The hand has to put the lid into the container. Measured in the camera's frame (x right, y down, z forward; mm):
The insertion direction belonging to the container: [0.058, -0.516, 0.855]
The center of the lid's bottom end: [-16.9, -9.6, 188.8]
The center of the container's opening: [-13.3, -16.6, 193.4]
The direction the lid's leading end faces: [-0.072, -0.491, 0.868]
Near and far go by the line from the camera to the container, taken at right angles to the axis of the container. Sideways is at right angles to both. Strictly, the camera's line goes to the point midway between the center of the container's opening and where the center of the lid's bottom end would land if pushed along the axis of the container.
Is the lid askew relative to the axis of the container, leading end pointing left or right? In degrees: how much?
7 deg left

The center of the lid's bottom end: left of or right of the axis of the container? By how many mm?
2.0 mm left

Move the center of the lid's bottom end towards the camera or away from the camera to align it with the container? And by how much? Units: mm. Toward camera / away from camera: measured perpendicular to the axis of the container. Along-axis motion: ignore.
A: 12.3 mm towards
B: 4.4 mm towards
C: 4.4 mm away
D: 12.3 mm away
B

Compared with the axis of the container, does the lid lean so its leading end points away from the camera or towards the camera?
Away
